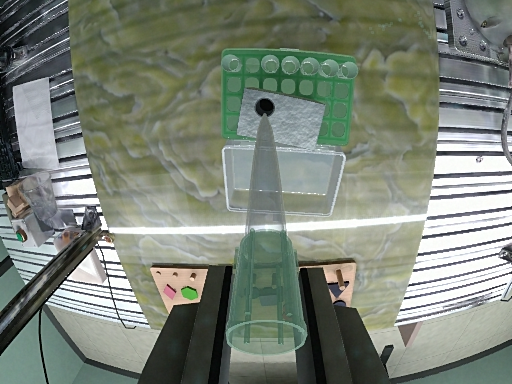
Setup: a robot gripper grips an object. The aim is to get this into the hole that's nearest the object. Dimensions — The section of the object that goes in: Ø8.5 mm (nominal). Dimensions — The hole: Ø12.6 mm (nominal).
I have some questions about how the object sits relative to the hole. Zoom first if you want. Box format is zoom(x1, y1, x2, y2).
zoom(220, 60, 320, 160)
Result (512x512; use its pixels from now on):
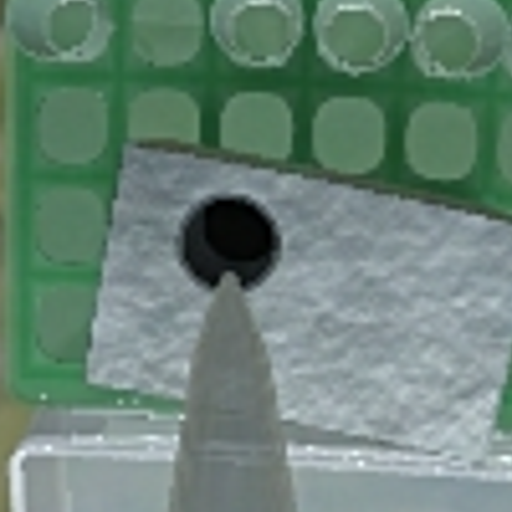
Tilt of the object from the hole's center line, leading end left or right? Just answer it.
left
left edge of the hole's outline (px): [182, 243]
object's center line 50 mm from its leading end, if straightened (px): [200, 337]
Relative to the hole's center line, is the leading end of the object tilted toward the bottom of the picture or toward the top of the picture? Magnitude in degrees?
up, 8 degrees
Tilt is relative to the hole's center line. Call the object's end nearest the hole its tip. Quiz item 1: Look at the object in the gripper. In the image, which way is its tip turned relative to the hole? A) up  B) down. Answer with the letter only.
A
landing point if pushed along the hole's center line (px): [232, 272]
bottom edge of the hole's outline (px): [228, 289]
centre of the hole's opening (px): [228, 244]
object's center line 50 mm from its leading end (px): [230, 408]
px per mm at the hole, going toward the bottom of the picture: 7.2
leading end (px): [229, 279]
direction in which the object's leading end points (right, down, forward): [0.03, -0.52, 0.85]
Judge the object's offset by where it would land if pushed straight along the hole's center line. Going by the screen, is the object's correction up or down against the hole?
The correction is up on the screen.
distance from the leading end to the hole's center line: 3.9 mm
